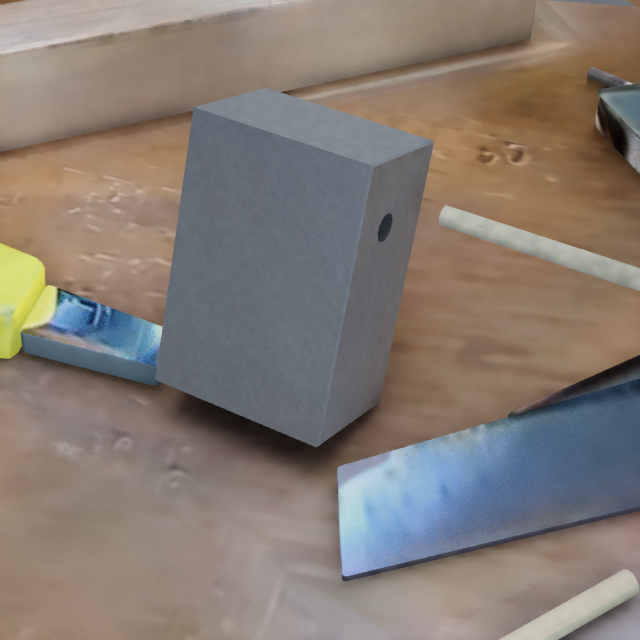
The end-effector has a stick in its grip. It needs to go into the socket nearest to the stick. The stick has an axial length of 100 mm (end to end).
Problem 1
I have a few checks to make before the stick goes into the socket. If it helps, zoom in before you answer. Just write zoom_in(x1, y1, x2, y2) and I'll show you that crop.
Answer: zoom_in(290, 70, 550, 330)
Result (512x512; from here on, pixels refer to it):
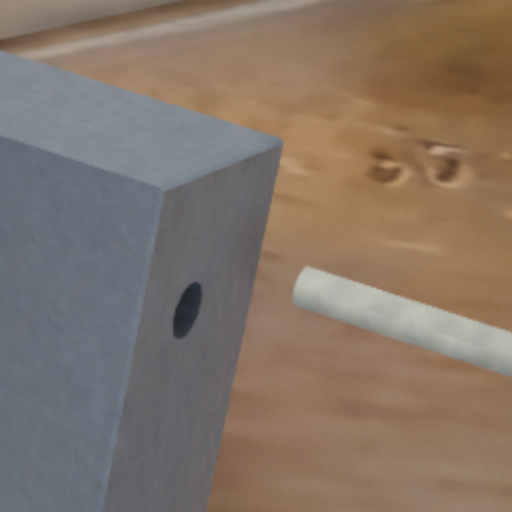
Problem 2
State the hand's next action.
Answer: Move the stick 7.1 mm toward the bottom of the picture. Then slide it straight in.
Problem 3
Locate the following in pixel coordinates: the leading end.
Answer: (301, 285)
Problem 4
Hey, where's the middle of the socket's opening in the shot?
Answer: (187, 310)
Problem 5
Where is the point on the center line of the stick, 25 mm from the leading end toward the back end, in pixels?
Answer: (498, 350)
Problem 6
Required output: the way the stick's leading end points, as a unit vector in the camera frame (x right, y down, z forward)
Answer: [-0.86, -0.32, 0.39]
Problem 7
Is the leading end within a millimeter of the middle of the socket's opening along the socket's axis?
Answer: no
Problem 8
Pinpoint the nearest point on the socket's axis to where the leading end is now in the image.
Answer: (283, 343)
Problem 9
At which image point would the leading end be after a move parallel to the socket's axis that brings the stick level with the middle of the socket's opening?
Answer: (205, 253)
